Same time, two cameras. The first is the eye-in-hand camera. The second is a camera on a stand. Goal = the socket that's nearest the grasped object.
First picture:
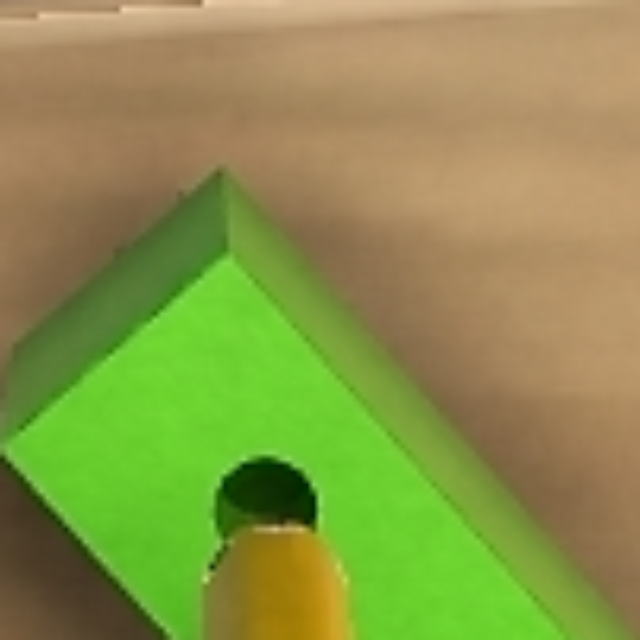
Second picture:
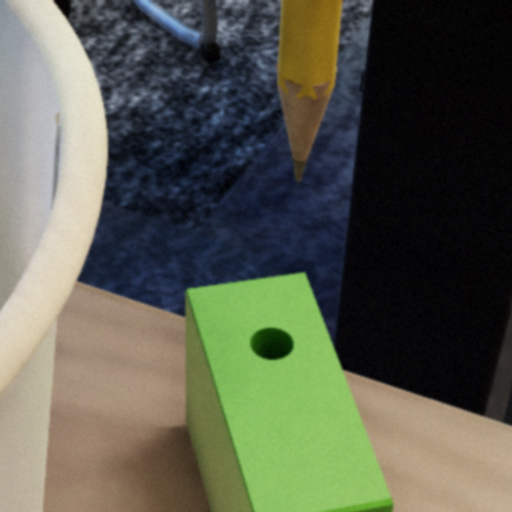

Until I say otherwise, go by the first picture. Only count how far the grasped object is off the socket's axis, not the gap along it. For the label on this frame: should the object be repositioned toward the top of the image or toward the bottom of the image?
Bottom
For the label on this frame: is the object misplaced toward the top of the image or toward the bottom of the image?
Top
